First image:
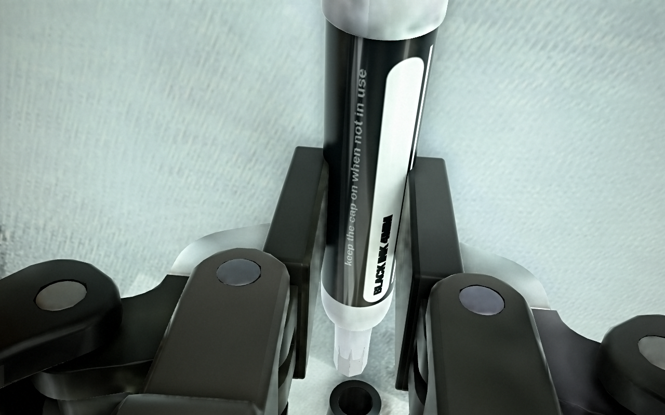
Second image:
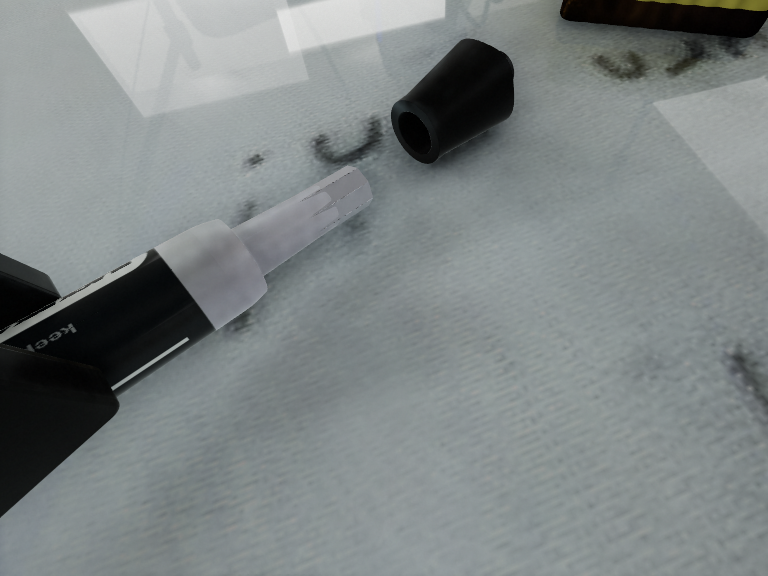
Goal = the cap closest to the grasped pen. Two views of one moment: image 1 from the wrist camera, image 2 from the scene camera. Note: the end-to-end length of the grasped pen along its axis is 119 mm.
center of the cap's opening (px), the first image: (355, 401)
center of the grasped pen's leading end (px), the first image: (350, 361)
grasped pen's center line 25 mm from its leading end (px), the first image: (354, 309)
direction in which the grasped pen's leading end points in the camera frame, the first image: [-0.02, 0.69, 0.72]
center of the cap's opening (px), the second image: (414, 133)
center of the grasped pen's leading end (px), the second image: (358, 185)
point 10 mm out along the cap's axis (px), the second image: (381, 158)
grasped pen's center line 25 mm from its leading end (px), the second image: (254, 249)
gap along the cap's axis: 19.2 mm
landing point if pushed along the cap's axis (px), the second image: (423, 136)
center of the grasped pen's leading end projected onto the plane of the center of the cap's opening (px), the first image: (345, 403)
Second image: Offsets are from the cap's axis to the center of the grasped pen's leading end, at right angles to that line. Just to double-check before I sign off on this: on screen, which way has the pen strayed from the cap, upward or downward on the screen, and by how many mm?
Downward, 1.6 mm
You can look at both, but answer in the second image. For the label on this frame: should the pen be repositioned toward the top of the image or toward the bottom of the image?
Top
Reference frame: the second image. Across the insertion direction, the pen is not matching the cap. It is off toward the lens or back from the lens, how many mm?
Toward the lens, 2.5 mm.
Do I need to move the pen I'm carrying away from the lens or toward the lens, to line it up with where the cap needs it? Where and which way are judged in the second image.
I need to move it away from the lens.
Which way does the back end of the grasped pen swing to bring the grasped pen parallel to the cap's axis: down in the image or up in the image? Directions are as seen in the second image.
down
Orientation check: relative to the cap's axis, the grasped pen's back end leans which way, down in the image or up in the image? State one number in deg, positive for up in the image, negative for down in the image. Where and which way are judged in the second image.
5
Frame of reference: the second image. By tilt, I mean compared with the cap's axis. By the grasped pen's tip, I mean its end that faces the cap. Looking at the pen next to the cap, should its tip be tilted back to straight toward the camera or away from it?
Its tip should be tilted back toward the camera.
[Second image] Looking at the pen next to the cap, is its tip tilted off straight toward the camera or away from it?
Its tip is tilted off away from the camera.
